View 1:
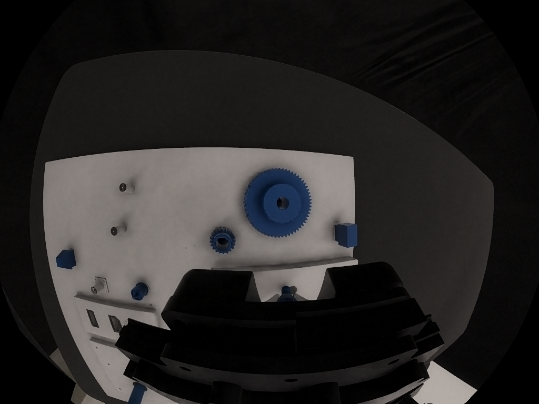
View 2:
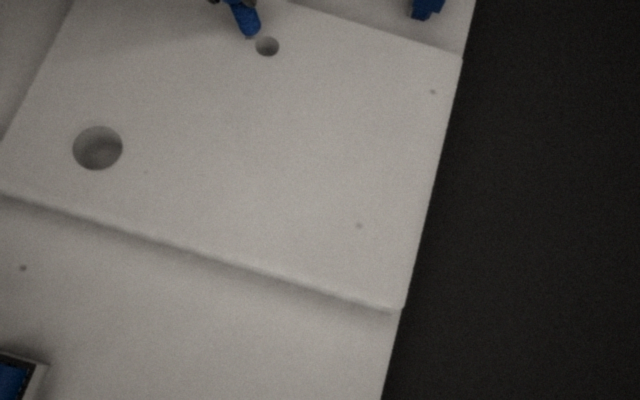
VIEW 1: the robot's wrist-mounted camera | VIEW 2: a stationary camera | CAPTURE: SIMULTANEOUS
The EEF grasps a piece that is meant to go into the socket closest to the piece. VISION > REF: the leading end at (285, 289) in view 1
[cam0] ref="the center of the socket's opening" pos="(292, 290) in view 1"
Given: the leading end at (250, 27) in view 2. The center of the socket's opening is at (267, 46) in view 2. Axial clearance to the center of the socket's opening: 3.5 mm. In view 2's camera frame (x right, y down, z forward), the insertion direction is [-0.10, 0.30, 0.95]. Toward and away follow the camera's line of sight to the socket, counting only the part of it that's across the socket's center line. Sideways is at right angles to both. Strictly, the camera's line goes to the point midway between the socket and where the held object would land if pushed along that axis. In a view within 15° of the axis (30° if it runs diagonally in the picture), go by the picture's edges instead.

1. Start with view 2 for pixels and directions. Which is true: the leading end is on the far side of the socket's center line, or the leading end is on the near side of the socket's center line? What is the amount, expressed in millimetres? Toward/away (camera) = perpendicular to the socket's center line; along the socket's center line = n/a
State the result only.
far side, 5.9 mm
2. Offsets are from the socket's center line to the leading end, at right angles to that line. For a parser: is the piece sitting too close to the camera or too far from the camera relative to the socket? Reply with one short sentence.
It is too far from the camera.
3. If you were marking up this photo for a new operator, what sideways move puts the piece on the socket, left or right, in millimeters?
Right, 6.2 mm
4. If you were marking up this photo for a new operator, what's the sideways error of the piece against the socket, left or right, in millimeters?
Left, 6.2 mm
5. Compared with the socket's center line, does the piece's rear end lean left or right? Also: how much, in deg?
left, 15°
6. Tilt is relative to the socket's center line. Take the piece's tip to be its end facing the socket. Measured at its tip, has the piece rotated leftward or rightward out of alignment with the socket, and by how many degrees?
Rightward, 15°
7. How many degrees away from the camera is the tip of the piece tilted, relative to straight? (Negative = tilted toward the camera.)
-5°
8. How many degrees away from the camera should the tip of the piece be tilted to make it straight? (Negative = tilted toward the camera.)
5°
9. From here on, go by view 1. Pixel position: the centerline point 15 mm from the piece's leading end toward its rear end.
(286, 296)
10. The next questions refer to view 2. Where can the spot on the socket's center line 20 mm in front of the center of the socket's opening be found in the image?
(267, 14)
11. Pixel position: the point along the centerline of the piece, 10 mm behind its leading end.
(243, 9)
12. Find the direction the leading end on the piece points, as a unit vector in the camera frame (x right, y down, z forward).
[0.16, 0.36, 0.92]
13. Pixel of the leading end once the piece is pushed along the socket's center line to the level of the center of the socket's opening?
(251, 32)
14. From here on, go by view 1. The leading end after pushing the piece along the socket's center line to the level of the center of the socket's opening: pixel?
(284, 287)
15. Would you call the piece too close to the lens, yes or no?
Yes
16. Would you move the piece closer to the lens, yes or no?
No
